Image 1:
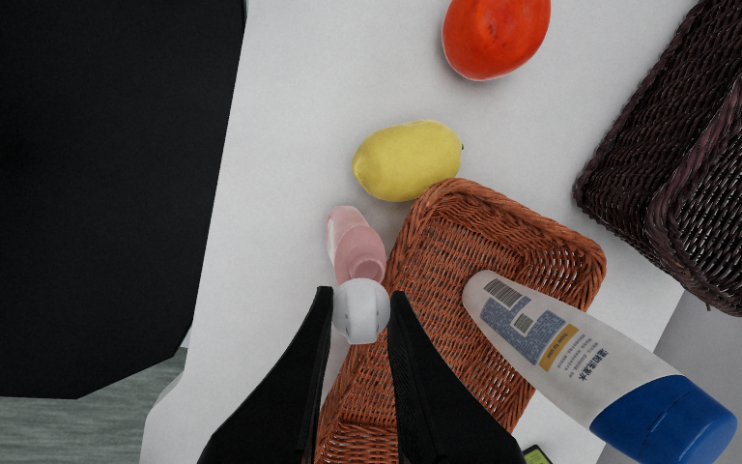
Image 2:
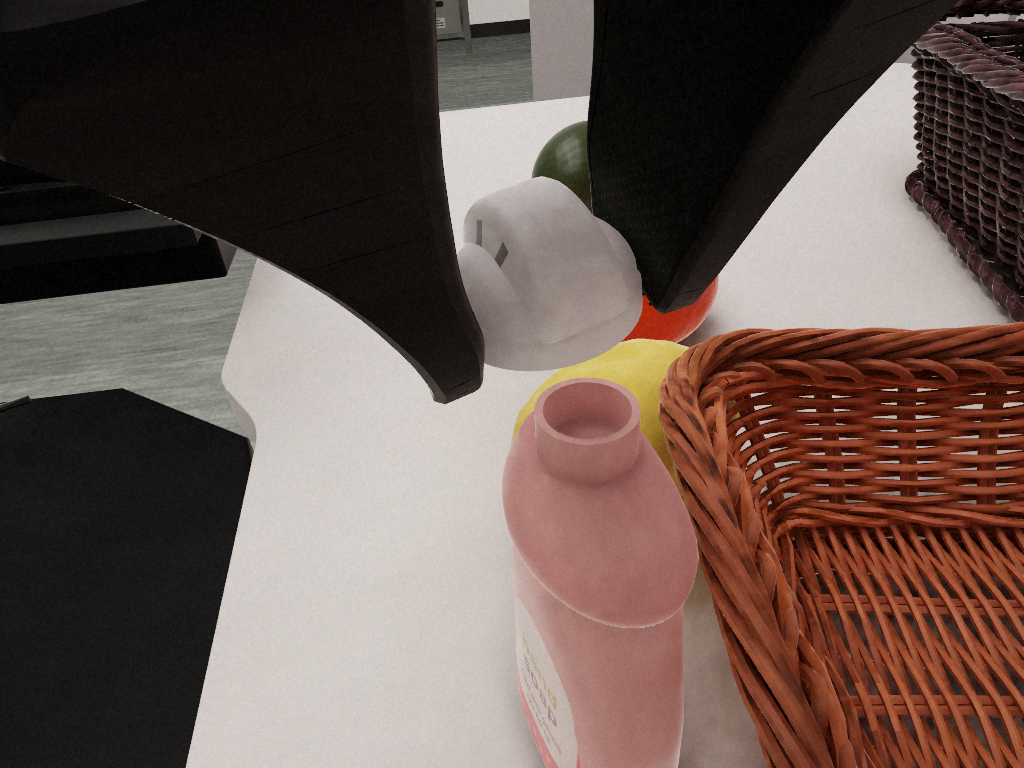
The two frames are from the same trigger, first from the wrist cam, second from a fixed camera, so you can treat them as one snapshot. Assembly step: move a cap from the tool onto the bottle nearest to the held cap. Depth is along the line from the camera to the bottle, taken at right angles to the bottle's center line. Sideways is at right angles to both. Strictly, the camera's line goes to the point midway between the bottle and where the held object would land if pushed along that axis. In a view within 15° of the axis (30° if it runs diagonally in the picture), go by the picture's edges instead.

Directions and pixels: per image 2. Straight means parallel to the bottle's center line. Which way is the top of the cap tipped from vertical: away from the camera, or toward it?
toward

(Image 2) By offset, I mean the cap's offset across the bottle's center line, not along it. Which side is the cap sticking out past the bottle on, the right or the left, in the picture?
left

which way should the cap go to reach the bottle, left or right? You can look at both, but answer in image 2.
right

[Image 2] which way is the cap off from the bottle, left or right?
left

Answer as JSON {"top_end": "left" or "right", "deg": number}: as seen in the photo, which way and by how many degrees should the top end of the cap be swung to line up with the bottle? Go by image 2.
{"top_end": "right", "deg": 5}

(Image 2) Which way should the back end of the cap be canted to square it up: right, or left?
It should be canted right.

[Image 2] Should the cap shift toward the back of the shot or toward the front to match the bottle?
Toward the back

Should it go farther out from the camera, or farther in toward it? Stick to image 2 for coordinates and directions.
Farther out from the camera, 8.3 mm.

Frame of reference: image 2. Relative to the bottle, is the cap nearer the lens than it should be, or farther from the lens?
Nearer
